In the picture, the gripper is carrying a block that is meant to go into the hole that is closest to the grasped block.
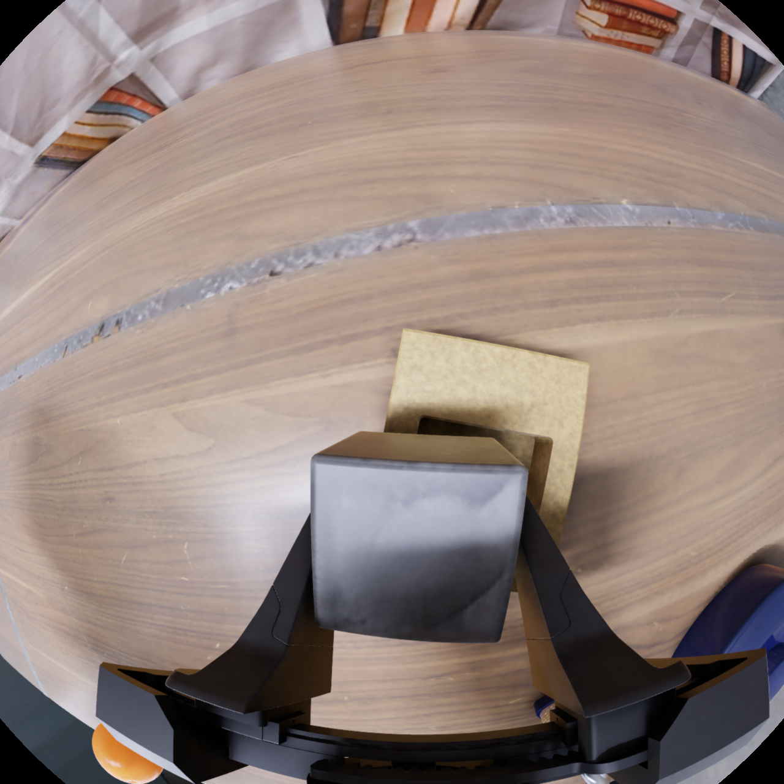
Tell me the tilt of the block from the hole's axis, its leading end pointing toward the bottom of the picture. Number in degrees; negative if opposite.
-6.7

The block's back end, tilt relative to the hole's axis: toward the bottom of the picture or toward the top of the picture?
Down

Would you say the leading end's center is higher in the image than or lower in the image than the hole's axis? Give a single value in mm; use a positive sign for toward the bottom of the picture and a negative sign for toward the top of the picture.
1

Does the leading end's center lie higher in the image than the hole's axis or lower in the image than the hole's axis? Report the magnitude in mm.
Lower, 1 mm

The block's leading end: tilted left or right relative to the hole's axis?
Right

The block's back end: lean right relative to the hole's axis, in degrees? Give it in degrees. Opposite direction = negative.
-1.7

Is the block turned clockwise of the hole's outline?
No.

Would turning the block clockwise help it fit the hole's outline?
Yes.
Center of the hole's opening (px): (475, 495)
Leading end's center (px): (422, 501)
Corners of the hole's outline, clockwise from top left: (418, 413), (553, 437), (524, 568), (392, 548)
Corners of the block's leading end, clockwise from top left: (357, 430), (495, 437), (482, 563), (355, 554)
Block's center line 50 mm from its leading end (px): (412, 558)
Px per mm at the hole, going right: 2.4
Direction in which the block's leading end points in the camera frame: [0.13, -0.01, 0.99]
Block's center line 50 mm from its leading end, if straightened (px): (418, 538)
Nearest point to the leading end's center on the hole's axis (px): (476, 497)
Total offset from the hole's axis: 21 mm
